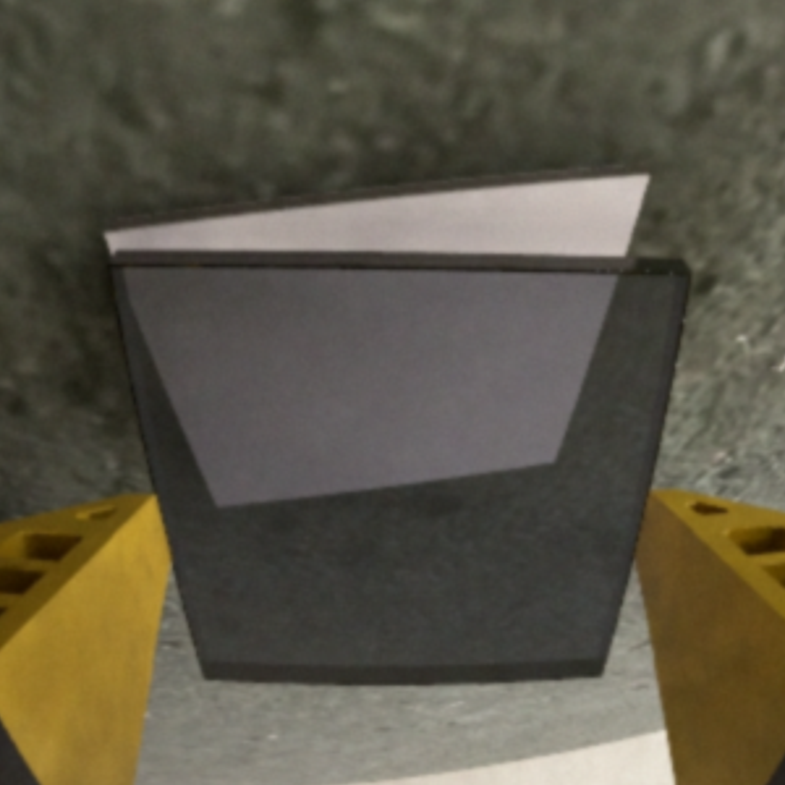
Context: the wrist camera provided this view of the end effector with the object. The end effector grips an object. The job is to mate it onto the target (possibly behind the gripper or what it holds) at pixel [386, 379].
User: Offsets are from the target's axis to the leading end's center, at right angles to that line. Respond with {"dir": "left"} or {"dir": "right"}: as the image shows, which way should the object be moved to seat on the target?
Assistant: {"dir": "right"}
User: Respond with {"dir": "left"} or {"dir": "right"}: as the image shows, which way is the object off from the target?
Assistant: {"dir": "left"}
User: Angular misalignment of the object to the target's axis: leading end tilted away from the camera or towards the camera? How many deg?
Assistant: 24.4 degrees away
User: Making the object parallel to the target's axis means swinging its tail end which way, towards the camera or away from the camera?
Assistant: Away
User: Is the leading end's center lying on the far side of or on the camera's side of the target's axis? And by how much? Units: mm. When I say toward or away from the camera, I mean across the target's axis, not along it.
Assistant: 0 mm
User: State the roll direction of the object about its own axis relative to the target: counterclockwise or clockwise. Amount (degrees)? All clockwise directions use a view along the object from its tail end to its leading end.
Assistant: 1.1 degrees clockwise
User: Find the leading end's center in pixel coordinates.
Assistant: (402, 501)
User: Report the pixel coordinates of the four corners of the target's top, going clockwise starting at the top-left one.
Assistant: (101, 232), (652, 174), (555, 462), (215, 507)
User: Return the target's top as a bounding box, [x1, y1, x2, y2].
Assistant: [101, 174, 652, 507]
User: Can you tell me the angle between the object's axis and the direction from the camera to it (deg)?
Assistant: 42.0
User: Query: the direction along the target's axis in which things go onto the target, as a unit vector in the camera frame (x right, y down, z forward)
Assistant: [-0.15, -0.78, 0.60]
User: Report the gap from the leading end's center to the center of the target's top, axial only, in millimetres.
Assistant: 25
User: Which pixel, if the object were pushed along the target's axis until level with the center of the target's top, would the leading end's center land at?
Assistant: (381, 379)
